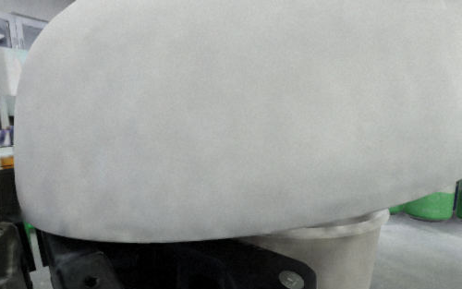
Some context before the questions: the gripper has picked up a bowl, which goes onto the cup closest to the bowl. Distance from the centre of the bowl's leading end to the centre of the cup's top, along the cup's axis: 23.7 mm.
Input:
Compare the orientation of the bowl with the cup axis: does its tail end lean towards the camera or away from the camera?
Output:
Towards
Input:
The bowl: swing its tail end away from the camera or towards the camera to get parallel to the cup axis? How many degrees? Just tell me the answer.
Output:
Away, 5.2°
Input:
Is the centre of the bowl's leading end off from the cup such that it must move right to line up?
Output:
Yes
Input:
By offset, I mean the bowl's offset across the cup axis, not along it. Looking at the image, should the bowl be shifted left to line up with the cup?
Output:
No
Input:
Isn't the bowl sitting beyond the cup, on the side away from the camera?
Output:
No
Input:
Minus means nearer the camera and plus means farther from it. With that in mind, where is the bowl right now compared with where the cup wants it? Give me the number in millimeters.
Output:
-18 mm
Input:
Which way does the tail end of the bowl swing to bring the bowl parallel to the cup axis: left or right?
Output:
Right
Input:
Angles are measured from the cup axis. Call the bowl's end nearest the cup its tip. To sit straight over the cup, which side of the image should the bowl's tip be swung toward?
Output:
Left
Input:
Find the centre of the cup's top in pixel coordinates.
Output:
(278, 199)
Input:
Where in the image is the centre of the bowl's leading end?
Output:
(219, 157)
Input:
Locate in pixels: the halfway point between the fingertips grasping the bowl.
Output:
(25, 187)
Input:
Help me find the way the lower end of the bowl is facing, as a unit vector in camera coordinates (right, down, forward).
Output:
[0.18, 0.95, 0.25]
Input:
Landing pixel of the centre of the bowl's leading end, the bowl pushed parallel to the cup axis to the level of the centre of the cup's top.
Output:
(220, 207)
